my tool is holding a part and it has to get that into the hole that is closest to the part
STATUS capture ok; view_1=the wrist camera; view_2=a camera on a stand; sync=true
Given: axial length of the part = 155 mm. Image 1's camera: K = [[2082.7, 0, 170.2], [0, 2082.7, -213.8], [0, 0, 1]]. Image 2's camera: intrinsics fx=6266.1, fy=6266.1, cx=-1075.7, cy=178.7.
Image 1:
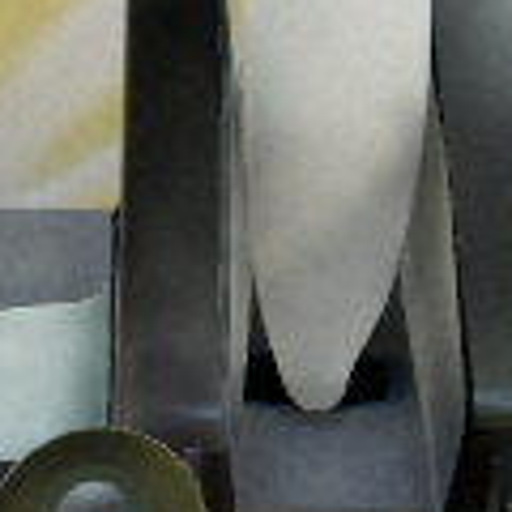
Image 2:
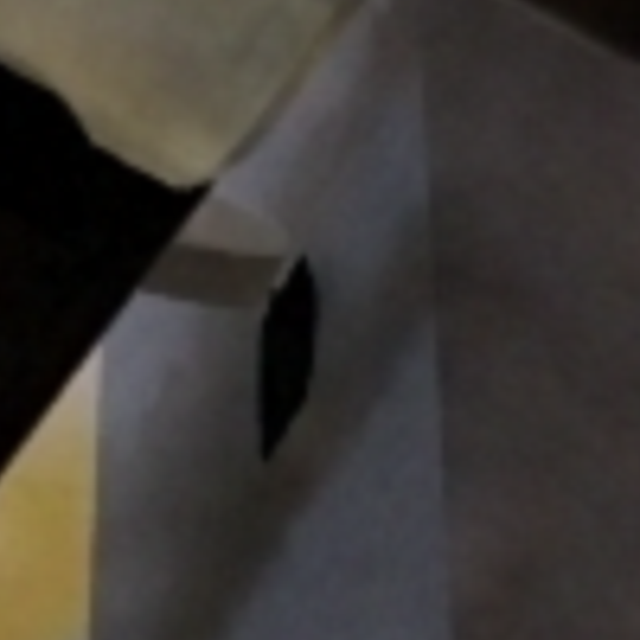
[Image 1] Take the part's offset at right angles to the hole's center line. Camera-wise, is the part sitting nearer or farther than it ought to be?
nearer
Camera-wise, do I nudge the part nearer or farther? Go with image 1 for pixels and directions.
farther
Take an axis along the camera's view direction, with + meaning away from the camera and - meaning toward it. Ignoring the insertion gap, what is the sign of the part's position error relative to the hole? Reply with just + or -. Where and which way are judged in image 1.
-
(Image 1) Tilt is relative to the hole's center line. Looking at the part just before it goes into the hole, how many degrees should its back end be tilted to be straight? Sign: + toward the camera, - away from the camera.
+5°
